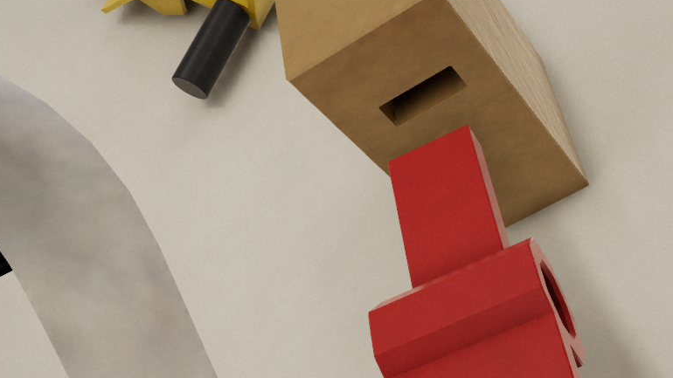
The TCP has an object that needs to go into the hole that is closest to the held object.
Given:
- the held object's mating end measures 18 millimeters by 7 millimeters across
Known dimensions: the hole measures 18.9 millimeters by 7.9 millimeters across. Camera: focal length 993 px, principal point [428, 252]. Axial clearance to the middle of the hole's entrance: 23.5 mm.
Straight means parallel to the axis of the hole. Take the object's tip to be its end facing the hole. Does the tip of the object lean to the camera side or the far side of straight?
It leans to the far side, by 4°.

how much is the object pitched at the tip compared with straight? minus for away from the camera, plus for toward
-4°

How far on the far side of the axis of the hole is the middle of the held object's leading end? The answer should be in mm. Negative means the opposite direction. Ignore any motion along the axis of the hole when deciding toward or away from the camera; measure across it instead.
-7.0

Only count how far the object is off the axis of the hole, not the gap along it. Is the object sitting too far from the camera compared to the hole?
No

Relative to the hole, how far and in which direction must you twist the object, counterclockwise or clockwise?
Twist it 6° counterclockwise.

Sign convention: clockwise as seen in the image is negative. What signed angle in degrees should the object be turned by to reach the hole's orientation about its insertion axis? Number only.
6

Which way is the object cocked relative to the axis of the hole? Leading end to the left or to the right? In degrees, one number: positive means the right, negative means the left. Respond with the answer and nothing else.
1

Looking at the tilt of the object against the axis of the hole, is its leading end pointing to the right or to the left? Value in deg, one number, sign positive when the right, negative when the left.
1

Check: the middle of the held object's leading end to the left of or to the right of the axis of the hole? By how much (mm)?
0.7 mm left

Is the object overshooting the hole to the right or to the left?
left

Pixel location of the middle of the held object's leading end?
[434, 153]

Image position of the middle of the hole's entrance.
[423, 96]

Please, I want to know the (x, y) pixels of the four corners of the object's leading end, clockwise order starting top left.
[386, 161], [467, 123], [481, 145], [402, 181]

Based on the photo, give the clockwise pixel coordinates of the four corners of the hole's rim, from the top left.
[378, 107], [450, 65], [468, 86], [396, 126]

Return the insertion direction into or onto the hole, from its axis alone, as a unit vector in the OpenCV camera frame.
[-0.18, -0.78, 0.60]

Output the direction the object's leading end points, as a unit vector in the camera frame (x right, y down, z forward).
[-0.16, -0.74, 0.65]

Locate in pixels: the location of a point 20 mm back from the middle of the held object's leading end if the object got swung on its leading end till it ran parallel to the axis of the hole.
[453, 229]

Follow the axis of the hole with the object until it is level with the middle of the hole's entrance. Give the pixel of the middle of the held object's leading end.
[413, 75]
